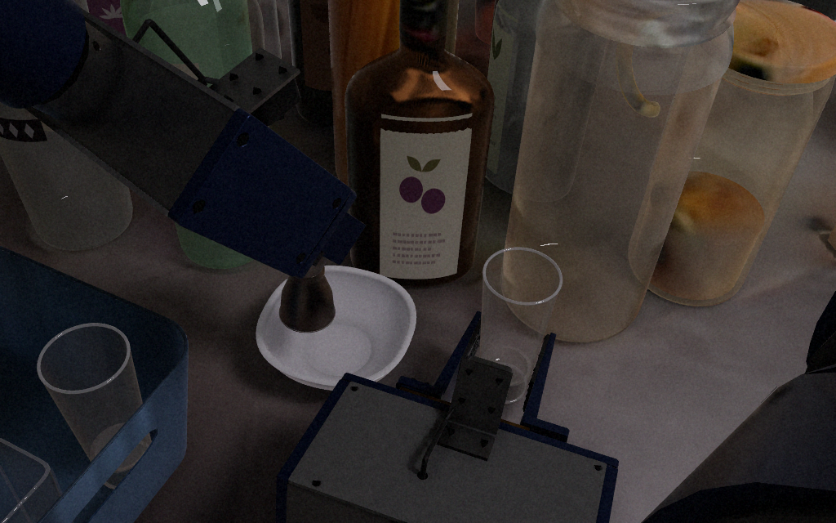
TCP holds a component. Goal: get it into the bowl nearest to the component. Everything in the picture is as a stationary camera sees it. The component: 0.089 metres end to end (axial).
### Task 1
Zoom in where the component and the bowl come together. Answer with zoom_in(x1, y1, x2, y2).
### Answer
zoom_in(90, 153, 460, 523)
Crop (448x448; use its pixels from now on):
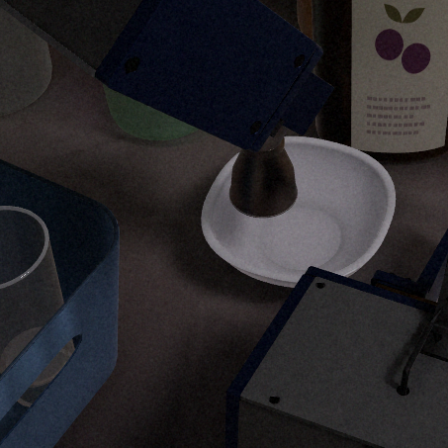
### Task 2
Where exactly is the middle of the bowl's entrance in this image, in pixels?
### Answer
[299, 203]
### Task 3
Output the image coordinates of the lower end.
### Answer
[263, 193]
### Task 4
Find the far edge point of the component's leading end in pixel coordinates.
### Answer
[262, 168]
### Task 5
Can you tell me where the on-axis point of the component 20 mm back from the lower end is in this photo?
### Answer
[263, 165]
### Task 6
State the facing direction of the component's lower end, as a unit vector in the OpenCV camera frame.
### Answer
[-0.08, 0.72, 0.69]
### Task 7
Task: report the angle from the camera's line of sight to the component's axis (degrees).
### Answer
43
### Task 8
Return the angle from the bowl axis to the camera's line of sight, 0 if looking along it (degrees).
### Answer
41
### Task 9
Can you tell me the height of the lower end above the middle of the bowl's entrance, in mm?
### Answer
24.2
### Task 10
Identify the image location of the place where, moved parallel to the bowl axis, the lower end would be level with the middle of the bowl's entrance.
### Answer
[266, 223]
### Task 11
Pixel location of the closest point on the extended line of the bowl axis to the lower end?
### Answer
[298, 172]
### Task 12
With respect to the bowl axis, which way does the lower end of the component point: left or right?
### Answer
left
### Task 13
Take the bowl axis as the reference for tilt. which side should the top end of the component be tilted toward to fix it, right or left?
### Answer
left
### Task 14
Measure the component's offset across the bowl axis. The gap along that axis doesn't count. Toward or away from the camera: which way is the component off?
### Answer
Toward the camera
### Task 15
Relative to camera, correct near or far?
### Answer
Far
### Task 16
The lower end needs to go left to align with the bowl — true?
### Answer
no
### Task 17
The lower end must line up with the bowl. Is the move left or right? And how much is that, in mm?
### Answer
18.5 mm right
